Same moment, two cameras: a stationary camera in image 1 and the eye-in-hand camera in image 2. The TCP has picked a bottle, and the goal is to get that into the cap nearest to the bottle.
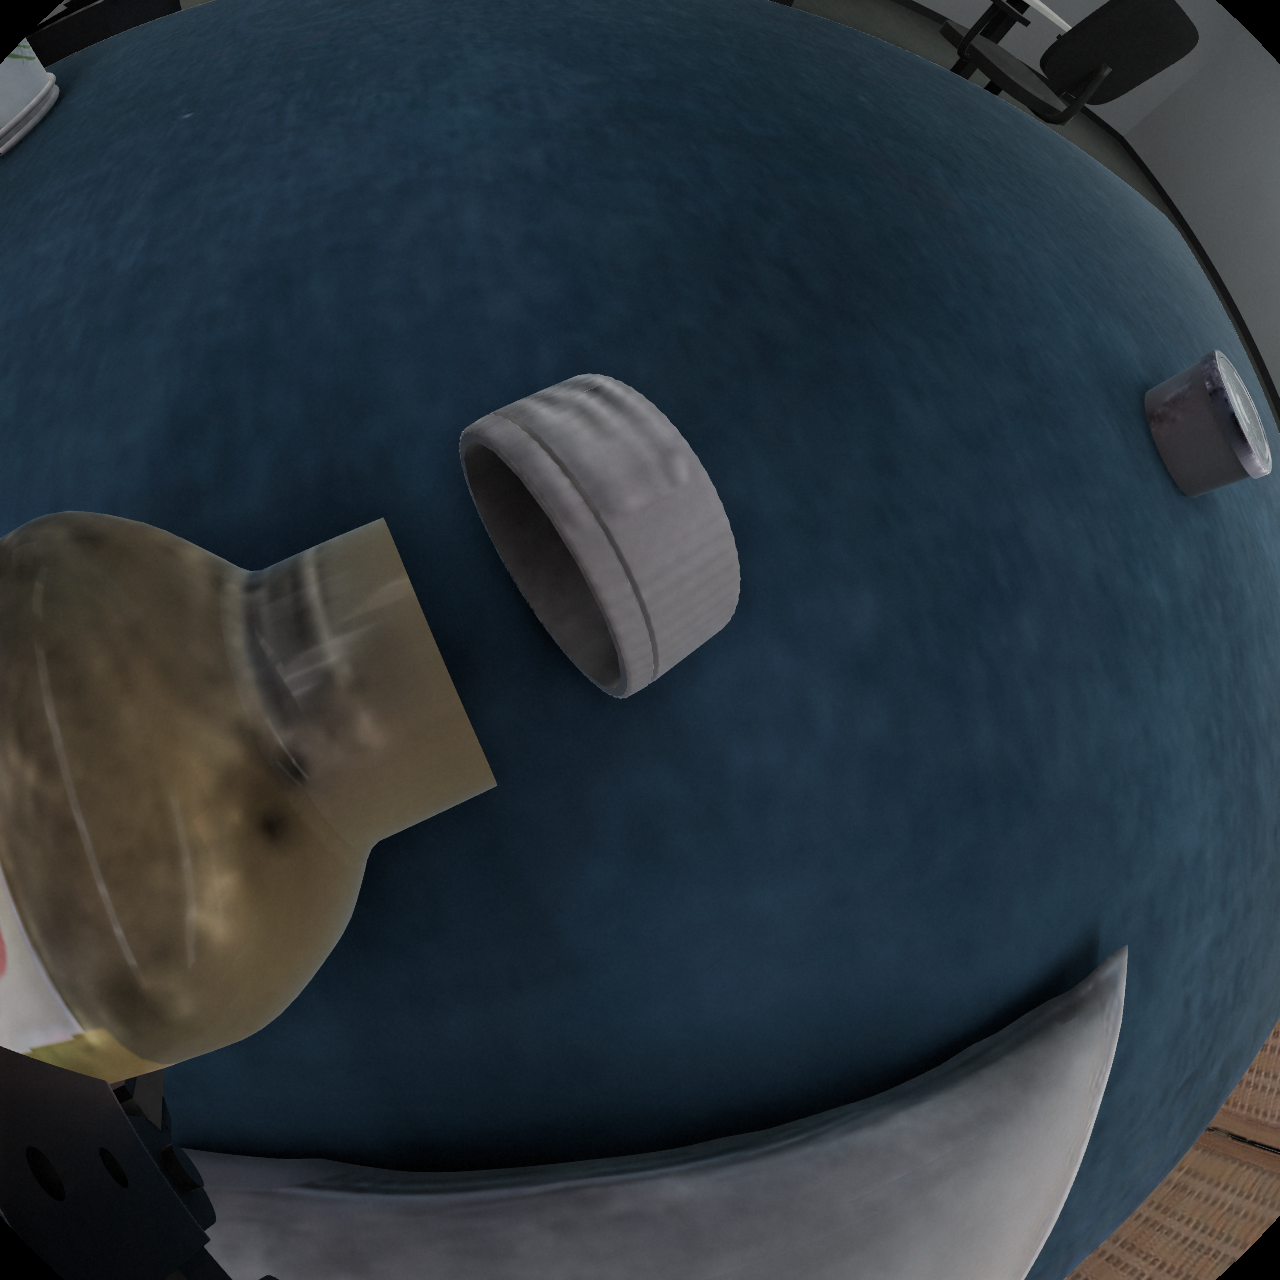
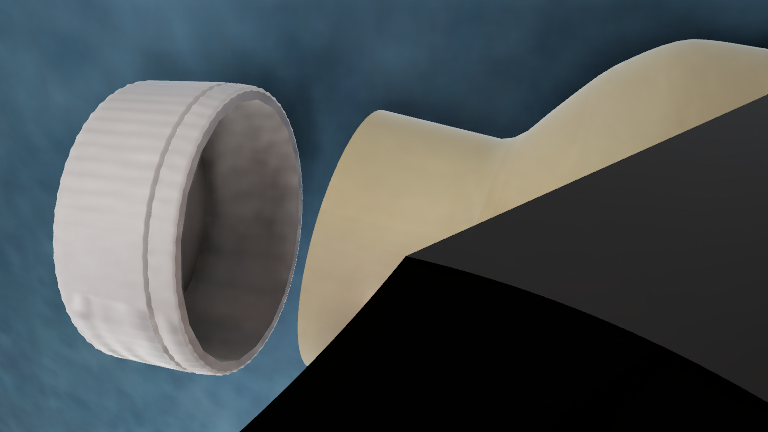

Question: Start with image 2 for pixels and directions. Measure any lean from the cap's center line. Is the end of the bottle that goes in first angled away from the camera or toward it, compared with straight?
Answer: toward
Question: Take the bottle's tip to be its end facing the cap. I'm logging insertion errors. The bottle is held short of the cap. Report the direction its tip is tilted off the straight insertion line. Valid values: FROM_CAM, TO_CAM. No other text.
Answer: TO_CAM
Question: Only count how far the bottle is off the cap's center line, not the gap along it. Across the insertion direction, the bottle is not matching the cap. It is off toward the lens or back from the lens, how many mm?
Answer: Toward the lens, 3.4 mm.
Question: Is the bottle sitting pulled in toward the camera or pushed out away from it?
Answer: Pulled in toward the camera, 3.4 mm.
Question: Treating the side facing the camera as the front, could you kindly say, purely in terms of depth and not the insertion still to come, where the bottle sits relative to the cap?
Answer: In front of it
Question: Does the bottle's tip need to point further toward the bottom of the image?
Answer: Yes
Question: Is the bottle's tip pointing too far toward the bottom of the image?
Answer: No
